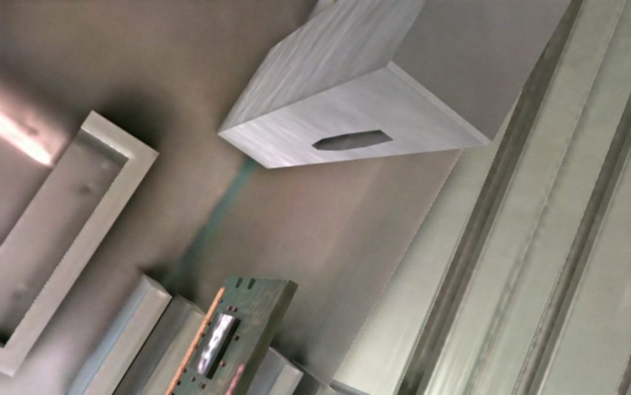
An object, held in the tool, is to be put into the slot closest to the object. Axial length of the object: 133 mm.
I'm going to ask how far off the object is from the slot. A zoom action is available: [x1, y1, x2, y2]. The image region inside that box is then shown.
[100, 35, 460, 395]
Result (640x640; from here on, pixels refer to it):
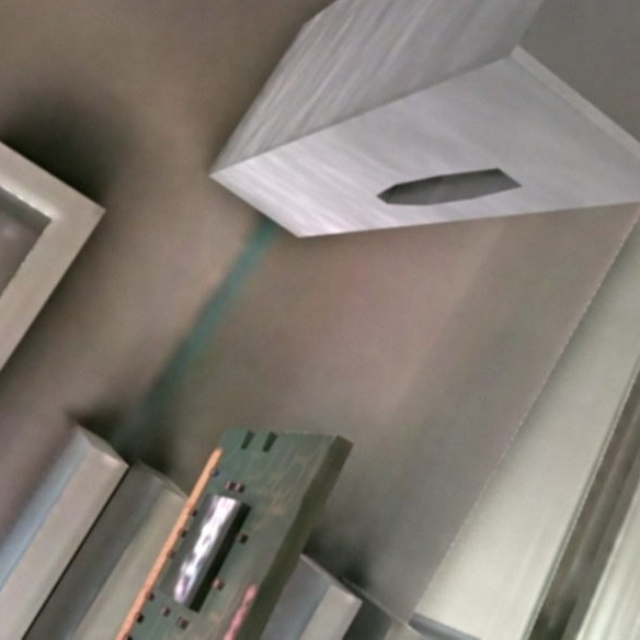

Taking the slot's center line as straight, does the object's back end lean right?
Yes

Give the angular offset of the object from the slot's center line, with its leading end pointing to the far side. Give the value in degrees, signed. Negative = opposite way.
6.3

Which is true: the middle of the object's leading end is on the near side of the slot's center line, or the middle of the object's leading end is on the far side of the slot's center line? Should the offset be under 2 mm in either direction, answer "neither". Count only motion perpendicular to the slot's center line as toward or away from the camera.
Near side

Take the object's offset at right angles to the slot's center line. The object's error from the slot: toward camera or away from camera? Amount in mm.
Toward camera, 4 mm.

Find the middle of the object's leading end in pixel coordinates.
(280,434)

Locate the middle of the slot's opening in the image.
(437,190)

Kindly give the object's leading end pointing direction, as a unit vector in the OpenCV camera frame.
[0.43, -0.86, 0.28]

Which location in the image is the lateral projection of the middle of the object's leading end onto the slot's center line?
(286,439)

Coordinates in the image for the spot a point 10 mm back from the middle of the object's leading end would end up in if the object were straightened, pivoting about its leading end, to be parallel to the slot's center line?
(220,534)

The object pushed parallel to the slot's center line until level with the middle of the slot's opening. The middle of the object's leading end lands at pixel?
(437,176)
